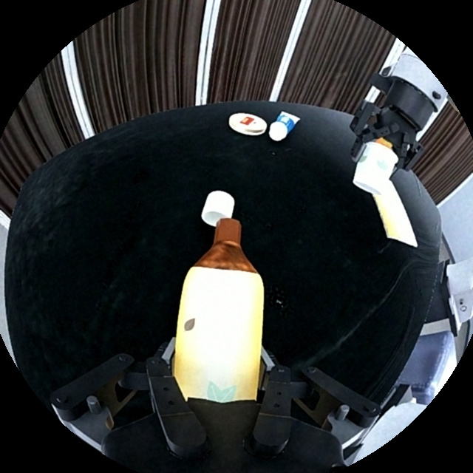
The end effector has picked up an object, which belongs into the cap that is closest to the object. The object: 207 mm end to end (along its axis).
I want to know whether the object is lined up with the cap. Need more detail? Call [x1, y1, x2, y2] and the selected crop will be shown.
[180, 170, 310, 300]
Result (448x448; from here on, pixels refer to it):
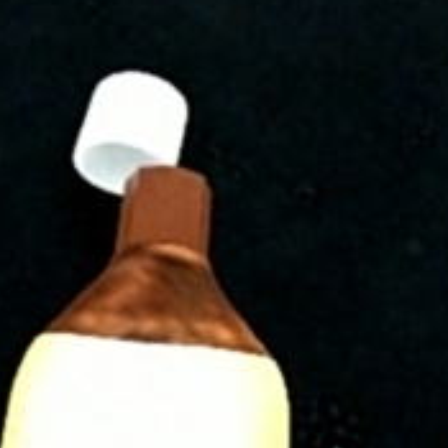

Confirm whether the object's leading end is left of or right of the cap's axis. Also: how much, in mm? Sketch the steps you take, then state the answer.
Leading end at (168, 186), cap at (122, 168)
Gap along the axis ≈ 7.0 mm
Pushed straight in, it lands at (173, 165)
Its miss has a component of 48.3 px right
Scale that way ≈ 3.57 px/mm
Offset = 48.3 / 3.57 = 13.5 mm
=> right, 13.5 mm

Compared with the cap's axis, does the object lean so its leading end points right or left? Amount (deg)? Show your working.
Leading end at (168, 186)
50 mm back along its center line: (150, 369)
If it were straight, that would be at (130, 363)
The difference has a component of 21.2 px right
At about 4.23 px/mm, that's 21.2 / 4.23 = 5.0 mm
Its tail end leans asin(5.0 / 50) = 6° that way, so its leading end points left
=> left, 6 degrees

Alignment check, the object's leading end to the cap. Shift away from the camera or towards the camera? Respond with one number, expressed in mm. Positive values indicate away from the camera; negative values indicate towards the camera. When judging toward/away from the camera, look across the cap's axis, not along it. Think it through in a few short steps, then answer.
Leading end at (168, 186), cap at (122, 168)
Gap along the axis ≈ 7.0 mm
Pushed straight in, it lands at (173, 165)
Its miss has a component of 15.0 px towards the camera
Scale that way ≈ 1.96 px/mm
Offset = 15.0 / 1.96 = 7.7 mm
=> 7.7

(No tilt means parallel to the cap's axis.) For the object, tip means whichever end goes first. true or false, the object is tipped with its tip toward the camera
true

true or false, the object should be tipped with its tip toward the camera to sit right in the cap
false
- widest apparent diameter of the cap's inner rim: 86 px
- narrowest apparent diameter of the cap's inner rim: 46 px
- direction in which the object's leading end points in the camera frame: [0.07, -0.90, 0.43]
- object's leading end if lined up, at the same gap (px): (116, 189)
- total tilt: 6 degrees
